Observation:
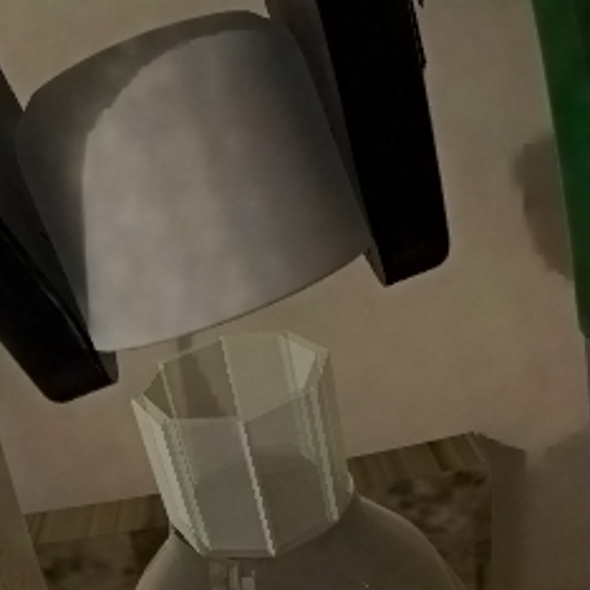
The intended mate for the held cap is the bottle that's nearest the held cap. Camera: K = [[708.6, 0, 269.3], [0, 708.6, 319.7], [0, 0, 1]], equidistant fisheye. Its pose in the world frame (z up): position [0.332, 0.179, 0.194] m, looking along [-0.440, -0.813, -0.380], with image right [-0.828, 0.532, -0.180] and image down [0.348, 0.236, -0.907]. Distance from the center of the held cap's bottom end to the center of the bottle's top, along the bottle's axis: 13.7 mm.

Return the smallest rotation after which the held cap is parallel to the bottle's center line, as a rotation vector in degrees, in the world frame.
[-11, -5, 0]
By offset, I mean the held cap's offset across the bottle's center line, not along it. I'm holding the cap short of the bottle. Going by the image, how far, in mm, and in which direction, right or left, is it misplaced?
2.0 mm, right
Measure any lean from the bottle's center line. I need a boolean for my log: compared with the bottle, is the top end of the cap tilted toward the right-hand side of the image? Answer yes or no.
no
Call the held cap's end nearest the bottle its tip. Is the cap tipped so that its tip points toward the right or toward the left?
Its tip points toward the right.
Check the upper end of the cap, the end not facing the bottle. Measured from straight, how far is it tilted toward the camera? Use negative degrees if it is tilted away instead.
-8°
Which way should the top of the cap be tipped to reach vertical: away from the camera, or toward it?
toward
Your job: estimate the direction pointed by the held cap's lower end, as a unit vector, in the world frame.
[-0.08, 0.20, -0.98]
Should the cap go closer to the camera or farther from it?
Farther
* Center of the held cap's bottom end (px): [230, 286]
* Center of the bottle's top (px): [230, 373]
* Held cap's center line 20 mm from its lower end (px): [151, 85]
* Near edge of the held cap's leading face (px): [236, 322]
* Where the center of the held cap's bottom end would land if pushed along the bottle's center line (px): [257, 411]
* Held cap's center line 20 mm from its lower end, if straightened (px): [185, 73]
